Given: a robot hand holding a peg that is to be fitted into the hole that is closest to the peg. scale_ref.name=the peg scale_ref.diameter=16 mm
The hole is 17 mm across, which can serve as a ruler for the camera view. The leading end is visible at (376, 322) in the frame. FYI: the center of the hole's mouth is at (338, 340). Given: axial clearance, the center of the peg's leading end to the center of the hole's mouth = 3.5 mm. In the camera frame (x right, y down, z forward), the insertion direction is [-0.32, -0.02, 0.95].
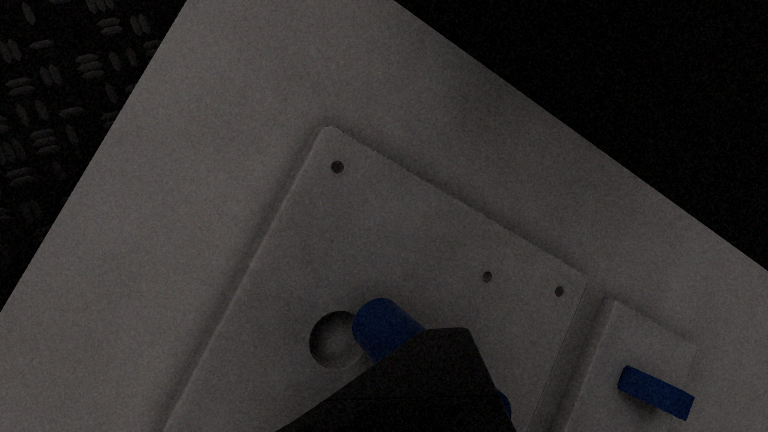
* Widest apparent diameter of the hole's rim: 61 px
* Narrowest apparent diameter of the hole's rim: 54 px
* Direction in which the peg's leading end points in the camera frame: [-0.43, -0.20, 0.88]
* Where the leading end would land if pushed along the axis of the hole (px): (373, 319)
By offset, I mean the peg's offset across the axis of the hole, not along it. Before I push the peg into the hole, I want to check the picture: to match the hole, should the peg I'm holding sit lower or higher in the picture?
lower
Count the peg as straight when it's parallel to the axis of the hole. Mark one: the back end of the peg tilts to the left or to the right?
right
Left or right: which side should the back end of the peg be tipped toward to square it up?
Left
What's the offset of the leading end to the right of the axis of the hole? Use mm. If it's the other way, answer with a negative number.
10.6
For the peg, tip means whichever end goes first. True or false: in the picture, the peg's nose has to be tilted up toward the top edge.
False
